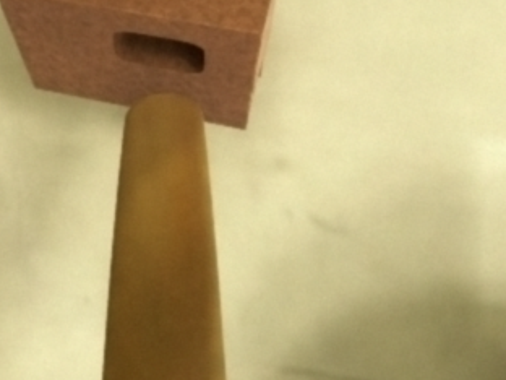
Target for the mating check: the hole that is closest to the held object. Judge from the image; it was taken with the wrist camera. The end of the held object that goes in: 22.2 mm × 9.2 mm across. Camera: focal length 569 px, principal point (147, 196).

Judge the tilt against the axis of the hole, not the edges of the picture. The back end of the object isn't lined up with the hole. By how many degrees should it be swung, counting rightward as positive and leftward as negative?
-12°

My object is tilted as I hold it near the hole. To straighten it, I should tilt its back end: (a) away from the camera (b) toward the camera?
a

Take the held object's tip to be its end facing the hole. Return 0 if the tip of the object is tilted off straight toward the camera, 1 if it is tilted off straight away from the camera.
1

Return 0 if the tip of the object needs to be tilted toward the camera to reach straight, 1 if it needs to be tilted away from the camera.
0

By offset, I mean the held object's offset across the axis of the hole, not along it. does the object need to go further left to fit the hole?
yes

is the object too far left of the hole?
no
